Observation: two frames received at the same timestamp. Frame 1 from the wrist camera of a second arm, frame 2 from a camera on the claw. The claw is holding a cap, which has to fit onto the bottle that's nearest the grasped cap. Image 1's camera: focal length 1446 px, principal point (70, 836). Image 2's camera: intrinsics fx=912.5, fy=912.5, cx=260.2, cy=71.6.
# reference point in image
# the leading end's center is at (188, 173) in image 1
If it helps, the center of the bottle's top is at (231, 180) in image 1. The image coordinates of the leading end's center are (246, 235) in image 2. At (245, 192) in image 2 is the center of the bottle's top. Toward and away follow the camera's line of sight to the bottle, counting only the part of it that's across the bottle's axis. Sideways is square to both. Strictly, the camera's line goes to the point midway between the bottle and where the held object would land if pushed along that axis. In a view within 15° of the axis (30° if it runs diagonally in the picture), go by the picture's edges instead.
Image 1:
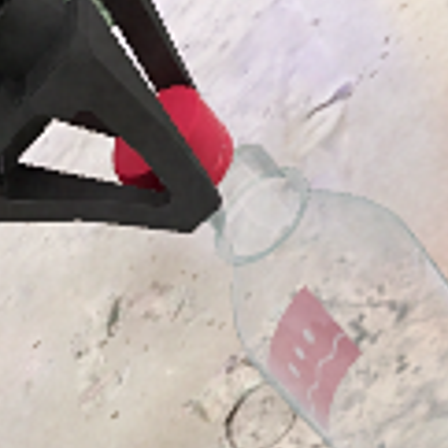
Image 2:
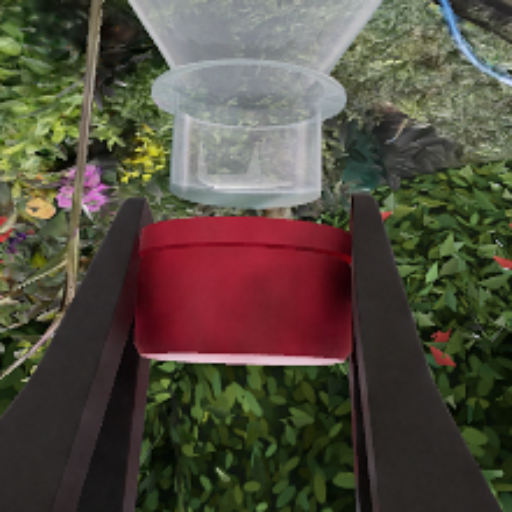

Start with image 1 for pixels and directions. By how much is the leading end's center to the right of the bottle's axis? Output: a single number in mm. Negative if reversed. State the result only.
-8
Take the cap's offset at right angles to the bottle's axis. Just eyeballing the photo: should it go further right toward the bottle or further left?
It should go further right.
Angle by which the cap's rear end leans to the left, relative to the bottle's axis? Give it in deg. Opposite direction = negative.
-1.0
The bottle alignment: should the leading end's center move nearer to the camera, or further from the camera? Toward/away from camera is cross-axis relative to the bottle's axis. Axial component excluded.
nearer
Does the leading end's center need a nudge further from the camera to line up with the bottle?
no
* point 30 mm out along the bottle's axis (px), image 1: (172, 109)
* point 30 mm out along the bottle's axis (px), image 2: (237, 385)
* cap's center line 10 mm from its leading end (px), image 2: (244, 303)
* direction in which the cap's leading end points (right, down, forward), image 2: [0.03, -0.94, 0.33]
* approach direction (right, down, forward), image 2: [0.03, -0.94, 0.35]
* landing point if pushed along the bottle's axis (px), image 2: (248, 178)
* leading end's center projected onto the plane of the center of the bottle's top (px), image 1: (204, 192)
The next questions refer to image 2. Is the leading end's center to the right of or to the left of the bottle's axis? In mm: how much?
0 mm
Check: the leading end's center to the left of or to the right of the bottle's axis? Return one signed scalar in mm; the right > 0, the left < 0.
0
